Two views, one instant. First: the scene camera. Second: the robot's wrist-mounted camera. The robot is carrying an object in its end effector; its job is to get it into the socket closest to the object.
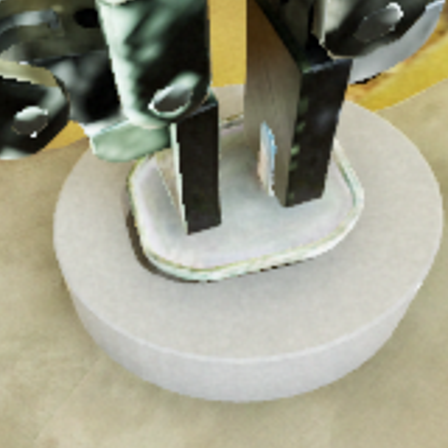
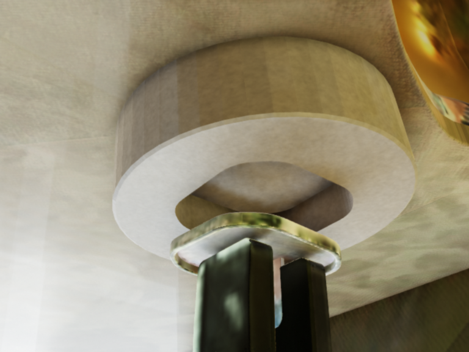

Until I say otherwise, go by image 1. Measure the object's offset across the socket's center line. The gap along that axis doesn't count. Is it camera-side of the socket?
Yes.
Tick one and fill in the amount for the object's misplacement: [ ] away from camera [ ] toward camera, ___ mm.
Toward camera, 4.9 mm
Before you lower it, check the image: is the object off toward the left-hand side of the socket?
No
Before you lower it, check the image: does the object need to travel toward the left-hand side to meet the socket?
Yes
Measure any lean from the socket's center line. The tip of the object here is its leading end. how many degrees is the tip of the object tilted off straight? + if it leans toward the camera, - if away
-5°
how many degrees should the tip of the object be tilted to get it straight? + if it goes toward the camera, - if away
+5°
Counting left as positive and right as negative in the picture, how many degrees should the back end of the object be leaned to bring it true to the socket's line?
-2°
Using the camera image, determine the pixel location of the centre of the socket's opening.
(223,204)
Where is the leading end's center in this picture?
(233,196)
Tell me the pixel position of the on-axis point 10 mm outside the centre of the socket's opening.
(224,175)
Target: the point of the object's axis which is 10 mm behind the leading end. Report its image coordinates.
(234,168)
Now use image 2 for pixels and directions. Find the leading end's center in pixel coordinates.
(256,249)
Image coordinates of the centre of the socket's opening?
(265,210)
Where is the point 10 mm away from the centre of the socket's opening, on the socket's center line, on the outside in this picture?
(269,245)
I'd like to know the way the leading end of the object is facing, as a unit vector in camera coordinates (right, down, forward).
[0.01, -0.85, 0.52]
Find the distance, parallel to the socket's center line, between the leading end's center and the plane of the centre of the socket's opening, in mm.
8.9 mm
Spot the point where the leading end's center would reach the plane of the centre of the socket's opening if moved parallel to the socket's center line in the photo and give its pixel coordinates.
(252,219)
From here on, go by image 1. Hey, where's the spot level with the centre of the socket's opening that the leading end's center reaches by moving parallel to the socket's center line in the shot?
(232,221)
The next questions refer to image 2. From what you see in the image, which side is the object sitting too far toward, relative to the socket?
The left
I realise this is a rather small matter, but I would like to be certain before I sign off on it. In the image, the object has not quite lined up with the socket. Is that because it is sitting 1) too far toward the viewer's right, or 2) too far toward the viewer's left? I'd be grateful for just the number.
2
